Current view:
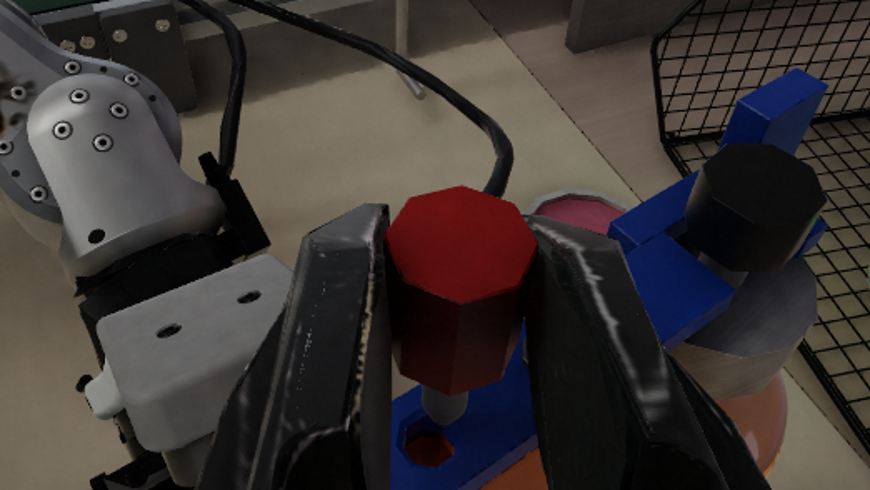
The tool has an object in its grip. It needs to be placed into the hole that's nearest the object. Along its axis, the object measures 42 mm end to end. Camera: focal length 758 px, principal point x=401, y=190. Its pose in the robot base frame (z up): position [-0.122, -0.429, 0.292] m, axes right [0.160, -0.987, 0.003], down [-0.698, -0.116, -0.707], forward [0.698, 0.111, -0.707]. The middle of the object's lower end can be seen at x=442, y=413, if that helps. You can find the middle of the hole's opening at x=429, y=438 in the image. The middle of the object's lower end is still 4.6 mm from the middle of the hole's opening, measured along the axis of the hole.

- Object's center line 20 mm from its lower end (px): x=450, y=343
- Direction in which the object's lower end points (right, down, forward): [-0.01, 0.70, 0.72]
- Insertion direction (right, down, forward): [0.00, 0.71, 0.71]
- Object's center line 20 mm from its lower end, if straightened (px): x=448, y=341
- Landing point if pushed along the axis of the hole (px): x=441, y=427

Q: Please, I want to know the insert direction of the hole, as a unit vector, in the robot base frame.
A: [0.00, 0.00, -1.00]

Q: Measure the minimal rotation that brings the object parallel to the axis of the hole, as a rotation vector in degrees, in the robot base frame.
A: [-1, 1, 0]

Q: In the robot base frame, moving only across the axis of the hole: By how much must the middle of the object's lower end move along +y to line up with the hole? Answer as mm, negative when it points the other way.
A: 1.7

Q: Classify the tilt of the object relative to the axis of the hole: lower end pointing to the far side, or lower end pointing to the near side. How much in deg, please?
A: 1° to the far side

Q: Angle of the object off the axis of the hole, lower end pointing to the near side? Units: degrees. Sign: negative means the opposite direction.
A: -1

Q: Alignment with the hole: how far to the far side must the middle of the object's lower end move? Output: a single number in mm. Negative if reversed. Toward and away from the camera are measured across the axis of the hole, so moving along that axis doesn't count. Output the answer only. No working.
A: -2.0

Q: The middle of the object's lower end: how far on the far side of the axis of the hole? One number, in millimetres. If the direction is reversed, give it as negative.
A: 2.0

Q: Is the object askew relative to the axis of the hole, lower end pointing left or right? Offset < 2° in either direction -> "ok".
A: ok
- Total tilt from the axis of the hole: 1°
